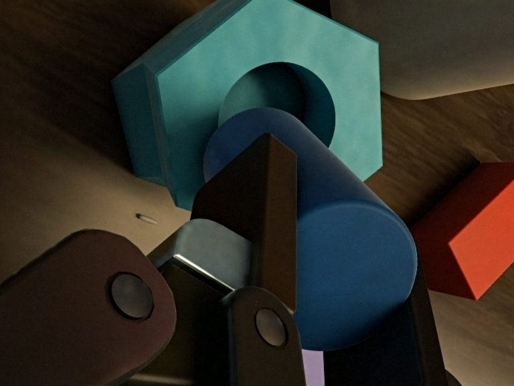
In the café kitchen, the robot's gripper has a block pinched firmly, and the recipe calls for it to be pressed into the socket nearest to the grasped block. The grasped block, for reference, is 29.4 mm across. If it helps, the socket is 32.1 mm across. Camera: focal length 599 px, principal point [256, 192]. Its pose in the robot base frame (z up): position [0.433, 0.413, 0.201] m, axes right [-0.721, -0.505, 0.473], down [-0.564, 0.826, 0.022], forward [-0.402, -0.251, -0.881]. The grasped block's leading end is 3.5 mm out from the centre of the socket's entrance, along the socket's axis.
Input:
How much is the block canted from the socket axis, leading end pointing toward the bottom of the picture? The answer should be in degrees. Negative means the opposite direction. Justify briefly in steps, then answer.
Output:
Leading end at [259, 162]
50 mm back along its center line: [320, 254]
If it were straight, that would be at [335, 233]
The difference has a component of 19.9 px toward the bottom of the picture
At about 5.09 px/mm, that's 19.9 / 5.09 = 3.9 mm
Its back end leans asin(3.9 / 50) = 4° that way, so its leading end points toward the top of the picture
Answer: -4
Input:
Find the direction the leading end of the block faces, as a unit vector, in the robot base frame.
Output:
[0.01, -0.43, -0.90]
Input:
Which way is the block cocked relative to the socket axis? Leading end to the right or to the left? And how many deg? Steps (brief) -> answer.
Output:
Leading end at [259, 162]
50 mm back along its center line: [320, 254]
If it were straight, that would be at [335, 233]
The difference has a component of 13.6 px to the left
At about 5.17 px/mm, that's 13.6 / 5.17 = 2.6 mm
Its back end leans asin(2.6 / 50) = 3° that way, so its leading end points to the right
Answer: right, 3°
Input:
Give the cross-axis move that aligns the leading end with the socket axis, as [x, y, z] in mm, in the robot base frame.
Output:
[1.3, -9.9, 3.6]
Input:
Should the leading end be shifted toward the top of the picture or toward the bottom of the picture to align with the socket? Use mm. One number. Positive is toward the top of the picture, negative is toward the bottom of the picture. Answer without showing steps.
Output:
8.8
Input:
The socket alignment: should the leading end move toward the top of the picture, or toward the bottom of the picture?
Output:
up
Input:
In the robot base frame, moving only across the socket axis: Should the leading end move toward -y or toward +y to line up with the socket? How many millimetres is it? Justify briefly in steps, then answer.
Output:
Move to the right ≈ 6.0 mm, along [-0.75, -0.62, 0.23]
Move toward the bottom of the picture ≈ -8.8 mm, along [-0.66, 0.70, -0.26]
y: 6.0 × -0.62 + -8.8 × 0.7 = -9.9 mm
Answer: -y, 9.9 mm
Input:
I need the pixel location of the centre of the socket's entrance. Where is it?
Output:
[278, 124]
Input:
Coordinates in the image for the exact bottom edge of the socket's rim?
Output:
[277, 183]
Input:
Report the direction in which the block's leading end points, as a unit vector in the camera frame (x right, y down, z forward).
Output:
[-0.22, -0.38, 0.90]
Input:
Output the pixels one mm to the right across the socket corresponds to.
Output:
3.7
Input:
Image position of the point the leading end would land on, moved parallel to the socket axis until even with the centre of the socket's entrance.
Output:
[255, 158]
